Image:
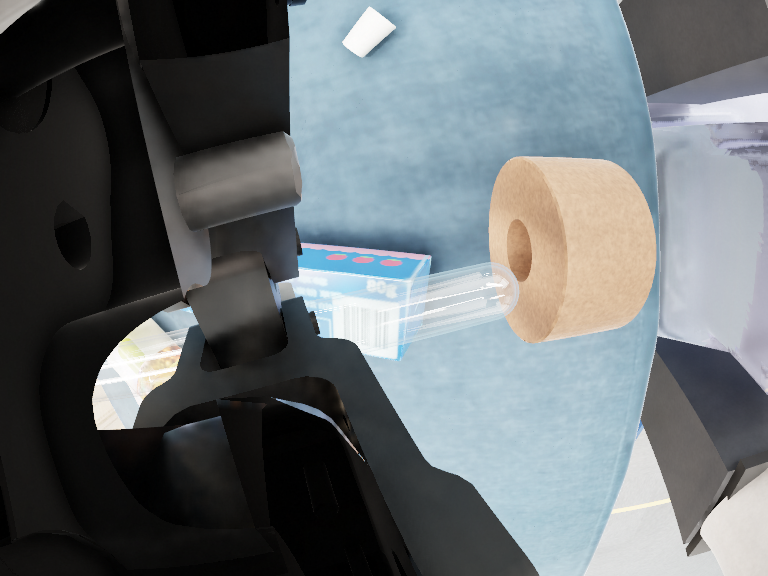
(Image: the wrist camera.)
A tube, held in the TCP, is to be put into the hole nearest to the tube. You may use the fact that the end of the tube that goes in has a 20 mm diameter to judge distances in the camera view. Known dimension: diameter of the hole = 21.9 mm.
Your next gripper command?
Tilt the tube's rear end 7° up in the image and 7° away from the camera, pivoting on its leading end. Shift the tube 11.9 mm up in the image and 3.5 mm toward the camera. Then slide it straight in.
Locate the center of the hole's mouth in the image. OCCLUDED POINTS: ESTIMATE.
(518, 250)
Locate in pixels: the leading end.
(515, 285)
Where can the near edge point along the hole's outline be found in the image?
(531, 247)
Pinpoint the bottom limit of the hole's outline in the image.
(521, 282)
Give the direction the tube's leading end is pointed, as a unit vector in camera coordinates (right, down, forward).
[0.97, -0.21, 0.13]
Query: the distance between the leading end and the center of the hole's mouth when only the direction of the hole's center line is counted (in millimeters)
1.1 mm
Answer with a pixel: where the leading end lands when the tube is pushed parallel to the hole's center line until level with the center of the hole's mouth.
(517, 284)
